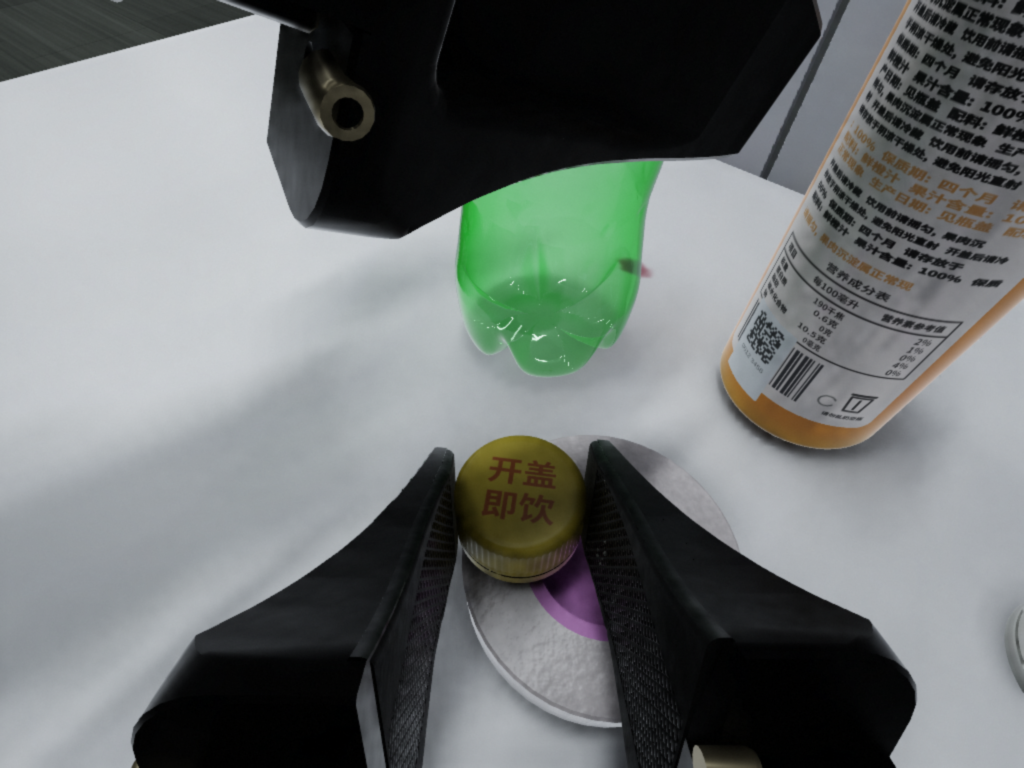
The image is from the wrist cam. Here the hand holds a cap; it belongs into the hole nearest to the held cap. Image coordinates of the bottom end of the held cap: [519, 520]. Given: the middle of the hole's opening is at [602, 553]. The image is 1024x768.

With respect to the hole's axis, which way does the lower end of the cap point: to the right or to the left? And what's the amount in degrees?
Right, 1 degree
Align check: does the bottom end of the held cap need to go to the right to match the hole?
Yes
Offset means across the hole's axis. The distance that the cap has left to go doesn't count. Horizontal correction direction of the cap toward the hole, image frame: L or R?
R
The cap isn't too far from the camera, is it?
Yes, it is.
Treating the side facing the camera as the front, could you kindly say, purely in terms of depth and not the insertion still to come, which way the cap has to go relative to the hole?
Toward the front
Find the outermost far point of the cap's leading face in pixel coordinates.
[535, 467]
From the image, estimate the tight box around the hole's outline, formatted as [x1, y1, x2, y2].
[536, 492, 669, 625]
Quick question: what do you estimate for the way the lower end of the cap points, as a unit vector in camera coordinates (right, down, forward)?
[-0.01, 0.62, 0.78]
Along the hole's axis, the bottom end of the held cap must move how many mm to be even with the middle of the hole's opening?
3.7 mm
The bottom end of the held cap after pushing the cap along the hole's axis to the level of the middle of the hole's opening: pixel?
[518, 525]
